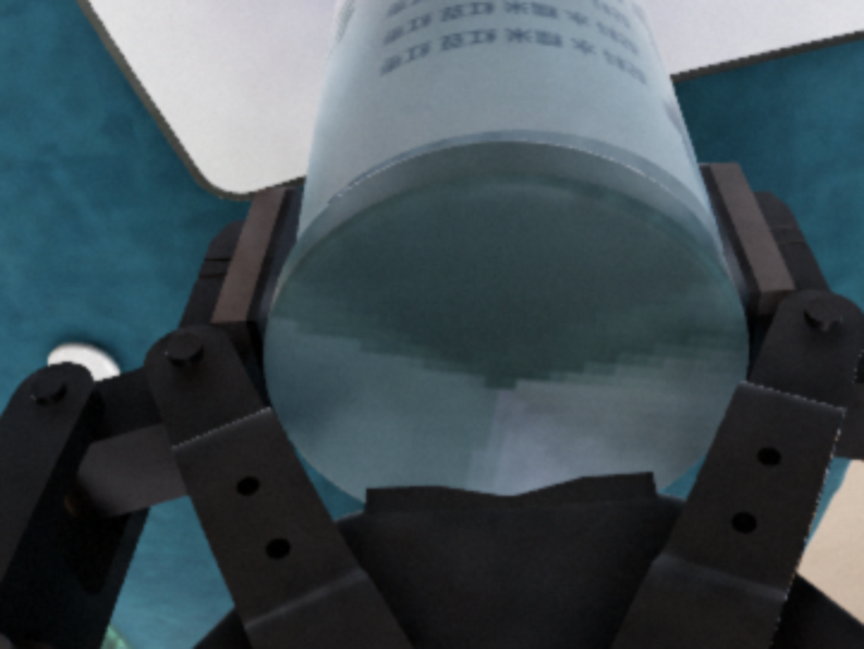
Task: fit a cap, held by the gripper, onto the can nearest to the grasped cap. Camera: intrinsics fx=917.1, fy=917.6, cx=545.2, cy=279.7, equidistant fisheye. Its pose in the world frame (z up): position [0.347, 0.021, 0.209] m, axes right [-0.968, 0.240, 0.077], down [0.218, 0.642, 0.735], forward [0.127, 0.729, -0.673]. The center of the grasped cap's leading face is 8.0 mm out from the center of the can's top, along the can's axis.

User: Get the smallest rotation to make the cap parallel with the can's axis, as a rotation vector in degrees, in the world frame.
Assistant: [-10, 1, 0]
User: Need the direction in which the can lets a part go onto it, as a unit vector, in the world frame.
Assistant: [0.00, 0.00, -1.00]
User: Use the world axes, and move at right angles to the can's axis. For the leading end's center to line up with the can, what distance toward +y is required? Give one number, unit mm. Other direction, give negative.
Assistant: 1
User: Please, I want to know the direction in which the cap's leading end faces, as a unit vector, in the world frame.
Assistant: [0.02, 0.17, -0.99]
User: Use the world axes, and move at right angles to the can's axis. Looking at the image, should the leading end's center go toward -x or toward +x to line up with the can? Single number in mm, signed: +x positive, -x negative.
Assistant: -1
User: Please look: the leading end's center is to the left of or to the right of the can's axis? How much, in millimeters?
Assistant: left, 1 mm
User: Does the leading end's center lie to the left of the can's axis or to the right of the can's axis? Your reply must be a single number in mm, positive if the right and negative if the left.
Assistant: -1
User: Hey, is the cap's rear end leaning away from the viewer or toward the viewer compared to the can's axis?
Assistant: toward
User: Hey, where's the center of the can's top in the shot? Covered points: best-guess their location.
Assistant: [510, 302]
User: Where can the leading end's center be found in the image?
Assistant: [505, 343]
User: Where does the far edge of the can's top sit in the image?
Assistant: [517, 424]
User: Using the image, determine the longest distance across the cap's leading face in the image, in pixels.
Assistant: 461 px
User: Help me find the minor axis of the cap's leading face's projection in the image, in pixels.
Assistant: 351 px
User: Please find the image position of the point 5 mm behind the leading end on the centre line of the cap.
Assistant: [506, 367]
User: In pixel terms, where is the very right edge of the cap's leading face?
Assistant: [733, 329]
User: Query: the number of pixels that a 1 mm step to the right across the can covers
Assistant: 6.7
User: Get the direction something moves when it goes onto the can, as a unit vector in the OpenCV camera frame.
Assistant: [-0.08, -0.74, 0.67]
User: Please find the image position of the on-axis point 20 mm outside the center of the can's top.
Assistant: [517, 414]
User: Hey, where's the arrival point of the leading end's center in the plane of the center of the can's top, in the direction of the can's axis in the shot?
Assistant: [502, 301]
